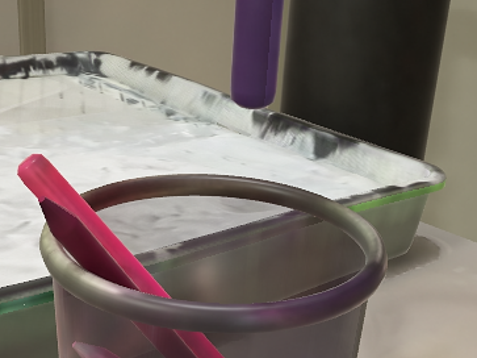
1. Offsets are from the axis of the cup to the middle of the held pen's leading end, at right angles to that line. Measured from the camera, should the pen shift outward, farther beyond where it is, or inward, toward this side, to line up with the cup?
Outward

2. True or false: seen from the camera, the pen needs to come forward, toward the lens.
False

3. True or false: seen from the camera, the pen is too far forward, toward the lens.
True

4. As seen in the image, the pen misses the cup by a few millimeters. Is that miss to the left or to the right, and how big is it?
To the right, 6.8 mm

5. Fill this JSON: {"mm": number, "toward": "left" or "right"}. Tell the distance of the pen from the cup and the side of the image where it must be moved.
{"mm": 6.8, "toward": "left"}

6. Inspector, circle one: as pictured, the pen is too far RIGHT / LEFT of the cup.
Right
